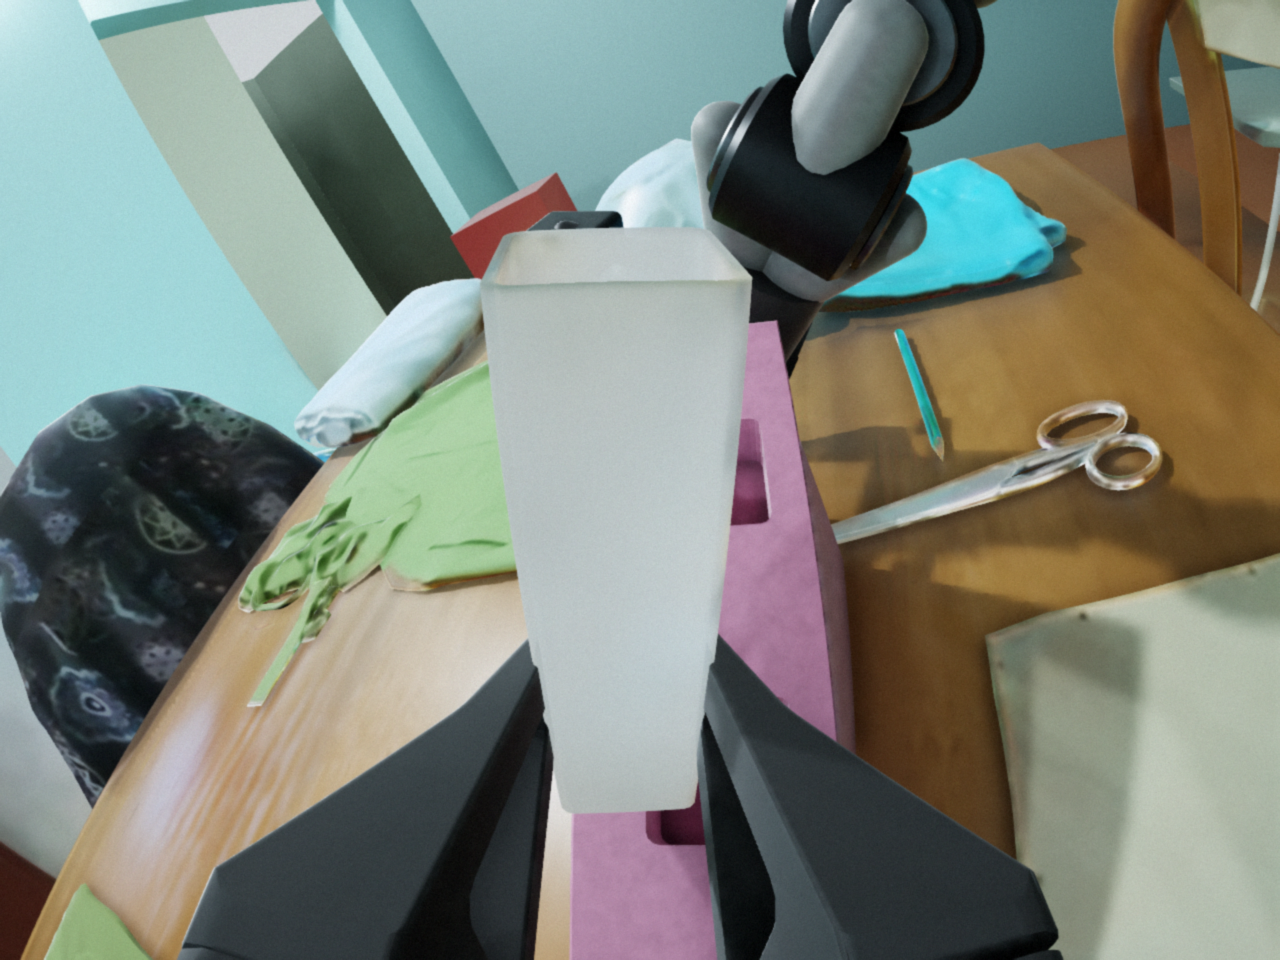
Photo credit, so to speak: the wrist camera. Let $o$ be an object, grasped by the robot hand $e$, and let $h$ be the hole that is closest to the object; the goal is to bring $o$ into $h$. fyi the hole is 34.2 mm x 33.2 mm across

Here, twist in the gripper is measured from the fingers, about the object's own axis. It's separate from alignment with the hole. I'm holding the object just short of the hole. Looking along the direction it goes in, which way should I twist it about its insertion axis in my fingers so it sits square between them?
Clockwise
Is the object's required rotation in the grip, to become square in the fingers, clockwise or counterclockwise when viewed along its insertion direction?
Clockwise
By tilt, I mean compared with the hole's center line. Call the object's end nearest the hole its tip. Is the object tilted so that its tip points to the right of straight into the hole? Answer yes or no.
no
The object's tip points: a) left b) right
a
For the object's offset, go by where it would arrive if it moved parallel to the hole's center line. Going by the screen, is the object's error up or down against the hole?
The error is up on the screen.
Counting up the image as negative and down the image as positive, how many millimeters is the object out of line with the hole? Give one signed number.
-2.9 mm
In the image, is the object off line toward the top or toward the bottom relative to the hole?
Toward the top
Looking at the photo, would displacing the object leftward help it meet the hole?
No
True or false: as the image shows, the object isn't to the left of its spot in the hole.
False
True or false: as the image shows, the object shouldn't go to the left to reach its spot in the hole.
True
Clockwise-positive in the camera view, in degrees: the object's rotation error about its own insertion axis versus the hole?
-7.1°
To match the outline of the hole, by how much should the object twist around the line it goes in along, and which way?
Clockwise, 7.1°.
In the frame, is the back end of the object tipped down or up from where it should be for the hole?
up
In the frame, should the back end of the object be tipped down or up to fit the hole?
down
